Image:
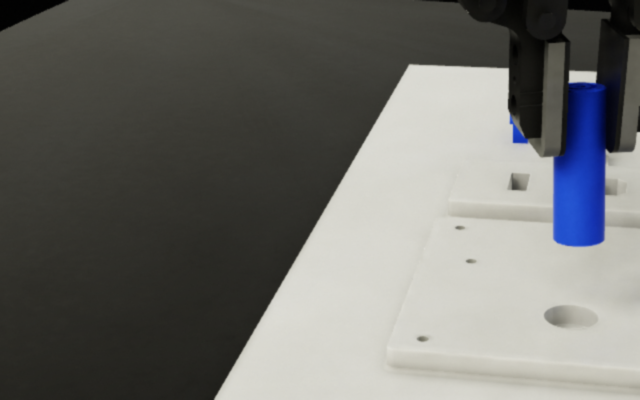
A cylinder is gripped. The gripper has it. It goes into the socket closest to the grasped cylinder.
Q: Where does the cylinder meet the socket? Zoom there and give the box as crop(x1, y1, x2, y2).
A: crop(320, 60, 640, 380)
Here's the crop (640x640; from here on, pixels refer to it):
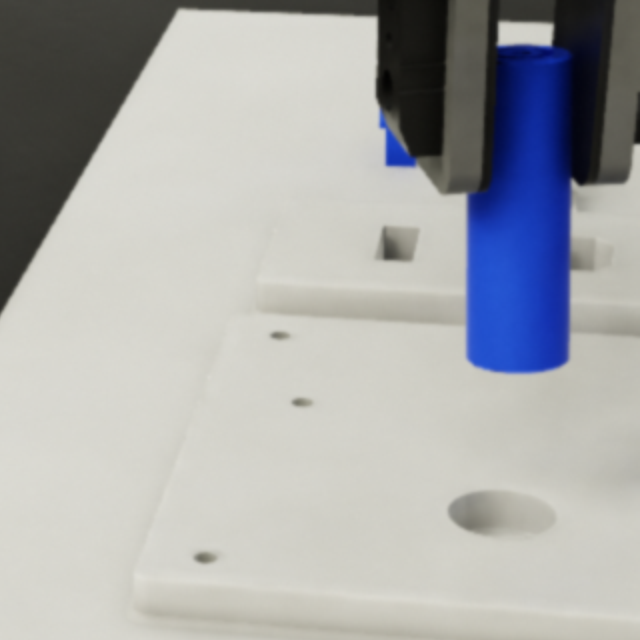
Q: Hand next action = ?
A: Tilt the cylinder's upper end 2 degrees right and 7 degrees closer to the camera, pivoting on its bottom. Shift the cylinder 1.2 mm left and 1.4 mm closer to the camera. Then slide it straight in.
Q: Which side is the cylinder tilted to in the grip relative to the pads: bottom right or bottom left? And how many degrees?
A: 0 degrees
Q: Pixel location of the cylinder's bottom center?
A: (517, 360)
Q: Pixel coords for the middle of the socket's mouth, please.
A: (502, 512)
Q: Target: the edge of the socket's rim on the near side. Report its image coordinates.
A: (501, 537)
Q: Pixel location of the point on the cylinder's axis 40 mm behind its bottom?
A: (519, 111)
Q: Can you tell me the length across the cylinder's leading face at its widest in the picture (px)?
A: 103 px
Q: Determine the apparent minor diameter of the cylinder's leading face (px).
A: 28 px
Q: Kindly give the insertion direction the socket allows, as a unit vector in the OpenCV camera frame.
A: [0.03, 0.93, 0.37]
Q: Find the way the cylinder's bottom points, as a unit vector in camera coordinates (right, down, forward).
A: [0.04, 0.97, 0.25]
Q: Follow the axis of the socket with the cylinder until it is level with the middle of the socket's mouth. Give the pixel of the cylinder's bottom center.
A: (510, 509)
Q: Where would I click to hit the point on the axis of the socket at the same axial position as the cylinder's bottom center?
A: (509, 363)
